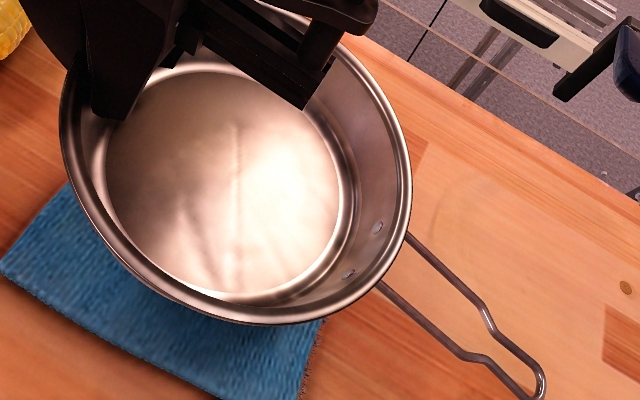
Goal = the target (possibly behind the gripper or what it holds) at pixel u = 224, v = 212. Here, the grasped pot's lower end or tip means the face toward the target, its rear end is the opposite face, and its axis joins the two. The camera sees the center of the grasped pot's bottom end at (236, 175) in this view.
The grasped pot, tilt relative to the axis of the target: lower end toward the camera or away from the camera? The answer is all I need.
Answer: away
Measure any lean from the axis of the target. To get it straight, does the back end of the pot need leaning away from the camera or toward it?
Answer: Away from the camera
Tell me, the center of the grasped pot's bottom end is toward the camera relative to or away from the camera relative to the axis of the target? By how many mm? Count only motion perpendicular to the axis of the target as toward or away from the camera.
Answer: 0.0 mm
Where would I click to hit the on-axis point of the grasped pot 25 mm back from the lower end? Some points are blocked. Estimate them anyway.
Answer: (263, 140)
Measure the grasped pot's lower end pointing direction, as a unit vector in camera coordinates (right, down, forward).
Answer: [-0.47, 0.35, 0.81]
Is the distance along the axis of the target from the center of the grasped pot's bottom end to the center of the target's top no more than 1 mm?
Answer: no
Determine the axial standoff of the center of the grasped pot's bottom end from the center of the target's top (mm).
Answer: 26.9 mm
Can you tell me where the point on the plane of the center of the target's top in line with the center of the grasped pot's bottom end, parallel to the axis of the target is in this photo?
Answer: (226, 212)
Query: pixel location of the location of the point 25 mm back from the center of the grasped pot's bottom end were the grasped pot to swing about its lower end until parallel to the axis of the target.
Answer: (247, 128)
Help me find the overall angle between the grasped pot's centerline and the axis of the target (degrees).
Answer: 13°
